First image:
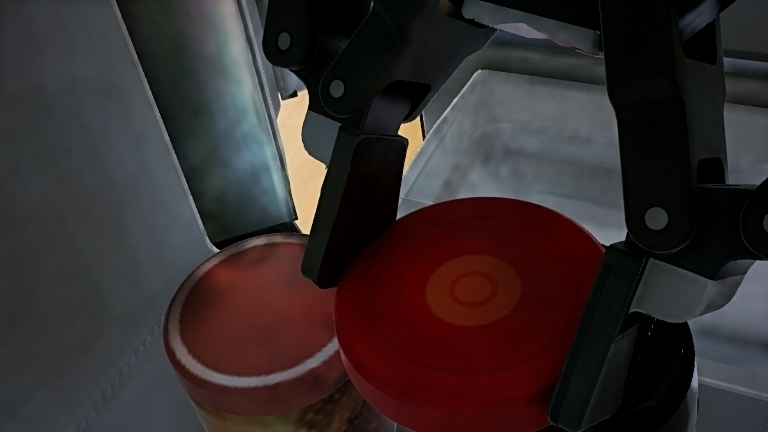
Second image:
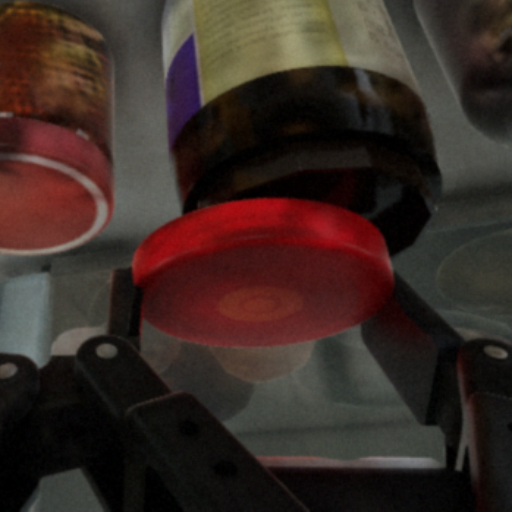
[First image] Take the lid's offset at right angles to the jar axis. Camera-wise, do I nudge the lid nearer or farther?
farther
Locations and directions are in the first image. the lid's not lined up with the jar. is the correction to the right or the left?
to the right
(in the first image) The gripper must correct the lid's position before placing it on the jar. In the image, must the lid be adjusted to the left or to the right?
To the right
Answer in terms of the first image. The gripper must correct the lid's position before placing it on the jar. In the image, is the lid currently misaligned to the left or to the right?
To the left
